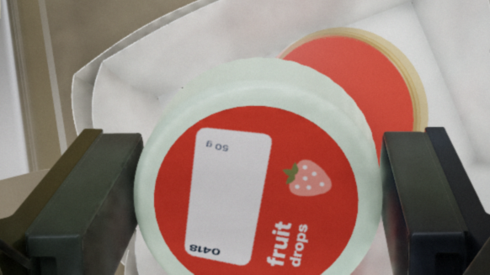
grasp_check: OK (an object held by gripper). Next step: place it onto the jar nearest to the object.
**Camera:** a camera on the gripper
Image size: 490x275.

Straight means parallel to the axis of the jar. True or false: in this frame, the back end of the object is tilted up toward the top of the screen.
False
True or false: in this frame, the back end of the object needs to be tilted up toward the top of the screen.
True
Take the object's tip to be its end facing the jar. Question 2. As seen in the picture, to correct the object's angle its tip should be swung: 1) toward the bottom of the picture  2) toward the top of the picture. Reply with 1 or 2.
1
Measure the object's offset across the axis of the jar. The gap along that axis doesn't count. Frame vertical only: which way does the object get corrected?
Toward the top
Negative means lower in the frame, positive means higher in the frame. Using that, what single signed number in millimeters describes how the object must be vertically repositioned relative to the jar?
+14.2 mm
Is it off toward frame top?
No
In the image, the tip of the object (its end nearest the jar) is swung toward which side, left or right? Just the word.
right
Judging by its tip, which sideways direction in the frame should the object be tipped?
Left
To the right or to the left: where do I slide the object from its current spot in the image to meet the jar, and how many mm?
To the right, 22.8 mm
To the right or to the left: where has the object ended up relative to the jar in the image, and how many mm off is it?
To the left, 22.8 mm
